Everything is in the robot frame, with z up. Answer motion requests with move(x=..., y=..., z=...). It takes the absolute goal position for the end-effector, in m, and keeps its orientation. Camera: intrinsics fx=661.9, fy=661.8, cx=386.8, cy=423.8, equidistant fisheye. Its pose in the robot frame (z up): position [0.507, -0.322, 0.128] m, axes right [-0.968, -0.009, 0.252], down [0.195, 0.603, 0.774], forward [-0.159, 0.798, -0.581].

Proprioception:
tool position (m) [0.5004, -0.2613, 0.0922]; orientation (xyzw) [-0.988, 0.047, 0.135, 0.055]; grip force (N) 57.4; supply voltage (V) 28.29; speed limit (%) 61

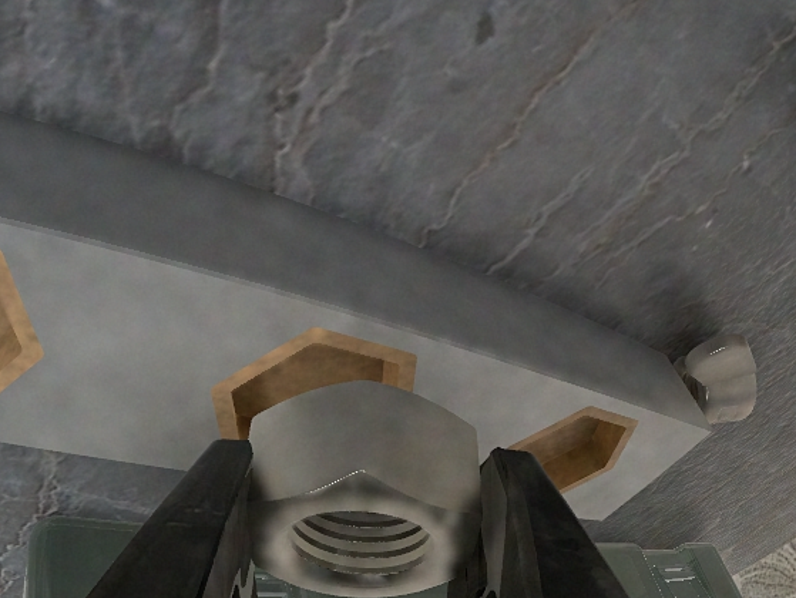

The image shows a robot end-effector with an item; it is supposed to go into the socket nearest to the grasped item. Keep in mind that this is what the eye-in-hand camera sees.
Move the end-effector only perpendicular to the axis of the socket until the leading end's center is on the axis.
move(x=0.5030, y=-0.2435, z=0.0922)
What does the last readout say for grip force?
57.4 N
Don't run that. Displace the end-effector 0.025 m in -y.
move(x=0.5004, y=-0.2863, z=0.0922)
